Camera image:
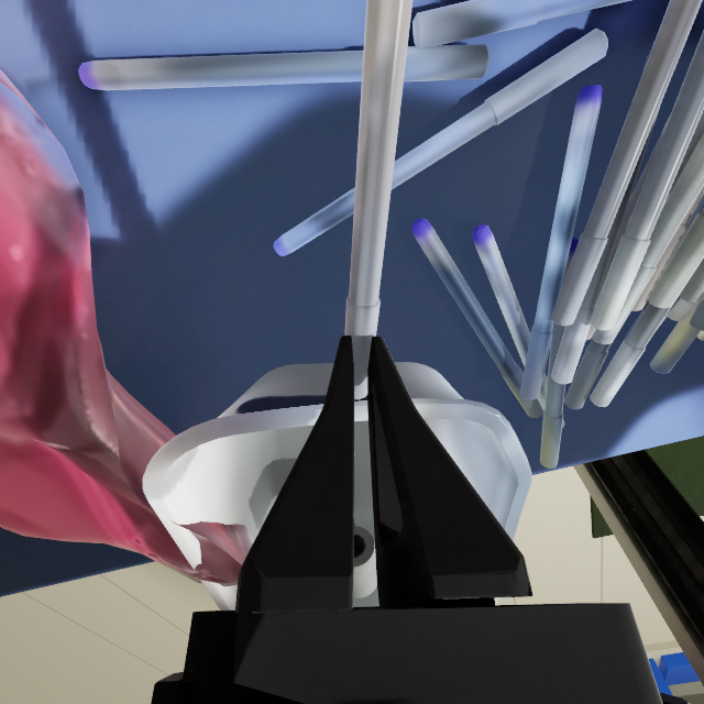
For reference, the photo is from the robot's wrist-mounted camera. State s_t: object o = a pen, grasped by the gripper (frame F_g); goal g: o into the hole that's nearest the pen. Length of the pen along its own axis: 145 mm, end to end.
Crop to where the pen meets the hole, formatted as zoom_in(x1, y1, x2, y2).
zoom_in(160, 310, 520, 670)
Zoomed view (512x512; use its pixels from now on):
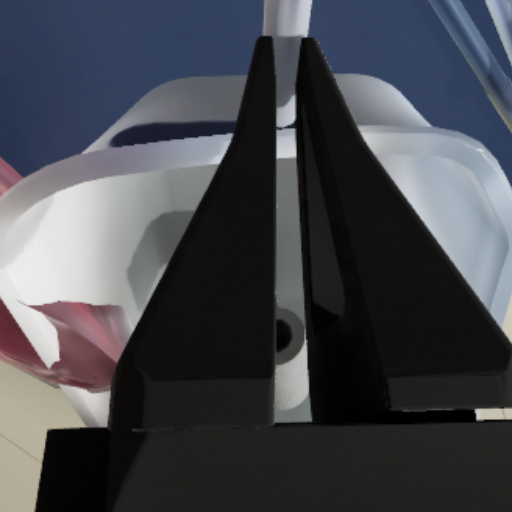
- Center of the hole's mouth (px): [275, 335]
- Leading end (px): [277, 117]
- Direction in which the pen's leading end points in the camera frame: [-0.05, 0.76, 0.65]
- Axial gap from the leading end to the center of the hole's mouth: 109.2 mm
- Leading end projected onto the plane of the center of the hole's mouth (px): [305, 337]
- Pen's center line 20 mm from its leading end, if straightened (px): [270, 55]
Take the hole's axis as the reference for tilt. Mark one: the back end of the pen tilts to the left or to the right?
right
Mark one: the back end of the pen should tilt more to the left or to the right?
left
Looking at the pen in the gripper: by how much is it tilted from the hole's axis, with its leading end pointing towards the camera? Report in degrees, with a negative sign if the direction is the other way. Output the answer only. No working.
-7
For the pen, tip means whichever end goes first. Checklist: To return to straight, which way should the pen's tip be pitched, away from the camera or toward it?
The tip should be pitched 7° toward the camera.
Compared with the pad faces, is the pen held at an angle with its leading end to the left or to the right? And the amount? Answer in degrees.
1° right
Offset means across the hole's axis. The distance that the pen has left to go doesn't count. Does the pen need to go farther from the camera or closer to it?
Farther from the camera, by 3.1 mm.
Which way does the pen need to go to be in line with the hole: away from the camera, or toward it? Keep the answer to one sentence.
It needs to go away from the camera.
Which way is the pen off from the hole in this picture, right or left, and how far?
Right, 11.3 mm
